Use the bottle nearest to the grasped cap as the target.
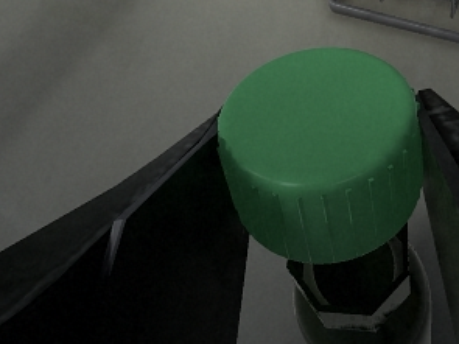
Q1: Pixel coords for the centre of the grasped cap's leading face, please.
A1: (327, 173)
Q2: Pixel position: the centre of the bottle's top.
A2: (348, 242)
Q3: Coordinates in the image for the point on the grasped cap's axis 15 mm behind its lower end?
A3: (316, 115)
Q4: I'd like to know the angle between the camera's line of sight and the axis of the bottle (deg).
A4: 19°
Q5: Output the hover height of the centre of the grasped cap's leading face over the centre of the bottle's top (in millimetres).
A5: 36.9 mm
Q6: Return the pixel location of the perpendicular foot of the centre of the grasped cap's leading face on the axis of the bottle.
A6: (329, 173)
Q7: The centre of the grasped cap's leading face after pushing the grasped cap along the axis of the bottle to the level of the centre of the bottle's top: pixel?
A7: (346, 242)
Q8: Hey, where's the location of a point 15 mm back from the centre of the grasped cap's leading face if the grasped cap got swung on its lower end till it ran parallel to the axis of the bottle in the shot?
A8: (316, 133)
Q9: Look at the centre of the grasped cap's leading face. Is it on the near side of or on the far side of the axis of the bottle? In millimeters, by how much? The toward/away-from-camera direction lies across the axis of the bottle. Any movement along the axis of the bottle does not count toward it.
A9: far side, 0.2 mm
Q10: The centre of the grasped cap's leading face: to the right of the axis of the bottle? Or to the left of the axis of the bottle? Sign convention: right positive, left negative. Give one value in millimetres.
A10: -0.4
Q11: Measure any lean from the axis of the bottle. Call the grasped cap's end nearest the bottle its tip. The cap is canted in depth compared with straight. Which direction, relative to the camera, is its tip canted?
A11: Toward the camera
